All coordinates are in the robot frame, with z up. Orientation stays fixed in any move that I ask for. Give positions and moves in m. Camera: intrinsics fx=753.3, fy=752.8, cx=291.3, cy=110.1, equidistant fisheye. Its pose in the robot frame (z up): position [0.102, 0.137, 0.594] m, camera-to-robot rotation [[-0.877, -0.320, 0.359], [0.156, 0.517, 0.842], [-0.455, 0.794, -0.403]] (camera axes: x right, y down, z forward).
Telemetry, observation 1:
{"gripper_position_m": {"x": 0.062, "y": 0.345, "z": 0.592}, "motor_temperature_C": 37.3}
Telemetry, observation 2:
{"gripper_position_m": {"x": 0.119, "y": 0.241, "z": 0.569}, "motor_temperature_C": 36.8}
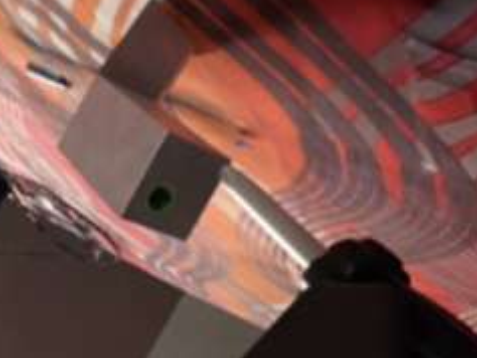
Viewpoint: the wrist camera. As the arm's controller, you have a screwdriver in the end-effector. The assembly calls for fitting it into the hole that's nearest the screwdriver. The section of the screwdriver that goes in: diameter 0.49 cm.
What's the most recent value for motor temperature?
36.8 C

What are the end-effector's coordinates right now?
{"x": 0.119, "y": 0.241, "z": 0.569}

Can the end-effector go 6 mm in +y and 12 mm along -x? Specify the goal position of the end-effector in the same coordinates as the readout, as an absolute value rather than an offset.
{"x": 0.107, "y": 0.247, "z": 0.569}

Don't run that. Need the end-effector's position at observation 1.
{"x": 0.062, "y": 0.345, "z": 0.592}
